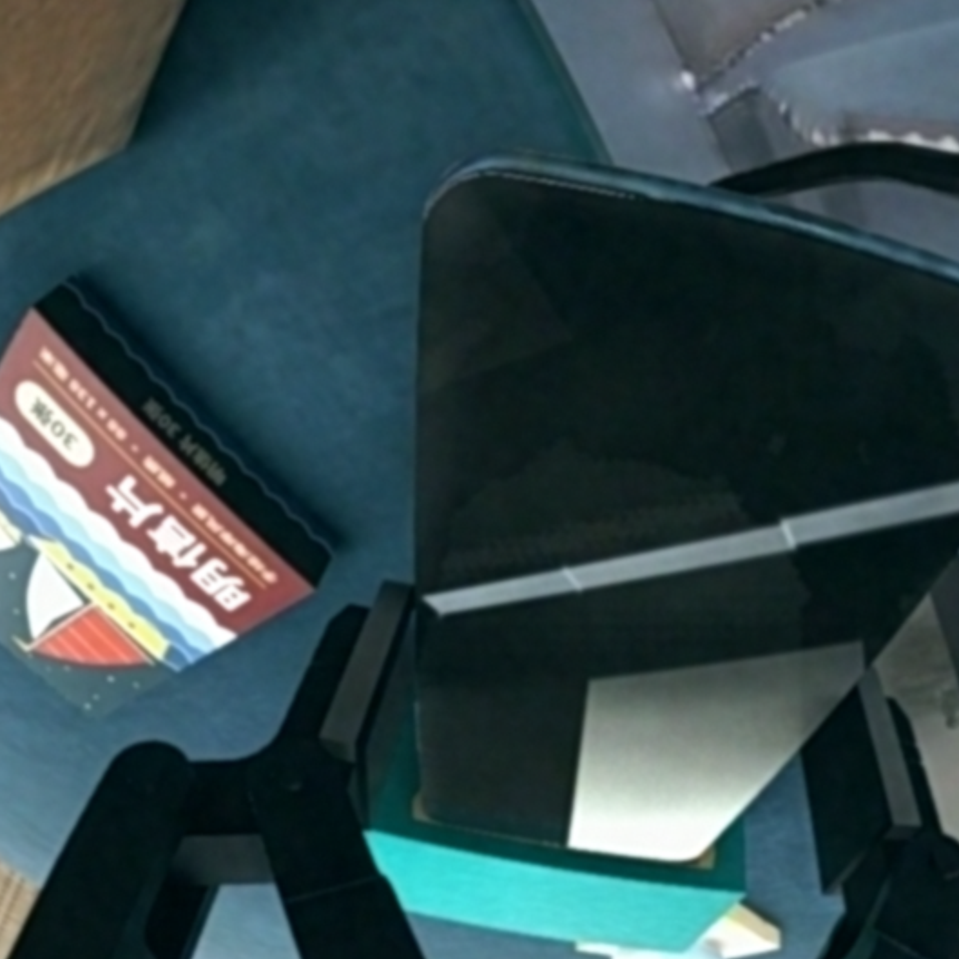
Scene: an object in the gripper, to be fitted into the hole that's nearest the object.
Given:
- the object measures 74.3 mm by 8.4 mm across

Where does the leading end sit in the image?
[559, 832]

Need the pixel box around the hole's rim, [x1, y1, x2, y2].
[424, 788, 700, 865]

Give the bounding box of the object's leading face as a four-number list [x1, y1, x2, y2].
[436, 799, 679, 860]

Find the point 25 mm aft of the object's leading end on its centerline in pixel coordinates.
[575, 798]

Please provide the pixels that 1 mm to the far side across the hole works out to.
3.2

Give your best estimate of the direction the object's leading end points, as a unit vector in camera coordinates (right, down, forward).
[-0.15, 0.67, 0.73]

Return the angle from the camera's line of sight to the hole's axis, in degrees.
28

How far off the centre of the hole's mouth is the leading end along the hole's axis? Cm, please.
0.24 cm

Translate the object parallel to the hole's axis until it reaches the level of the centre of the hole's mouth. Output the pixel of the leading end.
[558, 835]

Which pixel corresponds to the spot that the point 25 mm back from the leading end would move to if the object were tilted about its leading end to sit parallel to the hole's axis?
[577, 787]

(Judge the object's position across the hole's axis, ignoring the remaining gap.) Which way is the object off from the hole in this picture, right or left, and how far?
Left, 1.5 mm

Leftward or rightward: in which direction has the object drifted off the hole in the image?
Leftward

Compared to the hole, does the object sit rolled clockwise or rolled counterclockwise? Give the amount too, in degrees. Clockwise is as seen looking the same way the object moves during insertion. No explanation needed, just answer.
1° counterclockwise

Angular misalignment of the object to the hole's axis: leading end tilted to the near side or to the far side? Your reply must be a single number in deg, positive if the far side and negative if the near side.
7

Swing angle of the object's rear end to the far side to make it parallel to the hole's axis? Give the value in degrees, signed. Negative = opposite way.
7
